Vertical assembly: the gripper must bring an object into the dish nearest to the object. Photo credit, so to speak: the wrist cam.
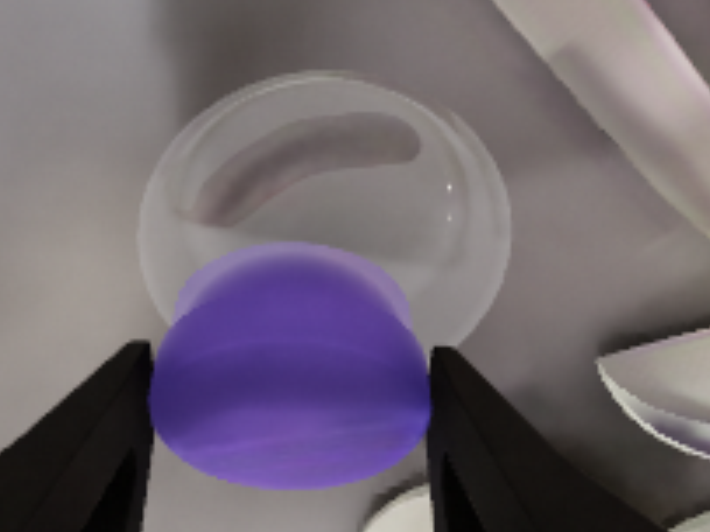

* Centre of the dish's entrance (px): (324, 248)
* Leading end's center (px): (292, 322)
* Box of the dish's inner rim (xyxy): [149, 83, 500, 386]
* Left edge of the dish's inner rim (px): (148, 256)
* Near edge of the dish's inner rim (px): (319, 79)
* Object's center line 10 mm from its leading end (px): (290, 375)
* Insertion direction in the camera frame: [-0.01, -0.44, 0.90]
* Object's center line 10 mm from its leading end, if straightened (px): (292, 362)
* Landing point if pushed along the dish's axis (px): (292, 299)
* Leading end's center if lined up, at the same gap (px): (326, 269)
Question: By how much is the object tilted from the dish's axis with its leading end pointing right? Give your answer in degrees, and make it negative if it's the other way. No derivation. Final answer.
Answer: 2
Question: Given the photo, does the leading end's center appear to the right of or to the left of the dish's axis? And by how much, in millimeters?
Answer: 6 mm left
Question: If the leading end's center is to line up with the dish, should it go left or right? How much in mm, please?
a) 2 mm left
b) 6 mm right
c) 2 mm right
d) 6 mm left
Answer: b
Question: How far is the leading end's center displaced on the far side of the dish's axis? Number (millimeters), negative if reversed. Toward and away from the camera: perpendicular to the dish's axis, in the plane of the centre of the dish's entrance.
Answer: 10
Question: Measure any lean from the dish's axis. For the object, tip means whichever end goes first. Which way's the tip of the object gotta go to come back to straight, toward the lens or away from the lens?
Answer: Away
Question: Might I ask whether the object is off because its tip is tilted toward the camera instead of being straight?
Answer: Yes
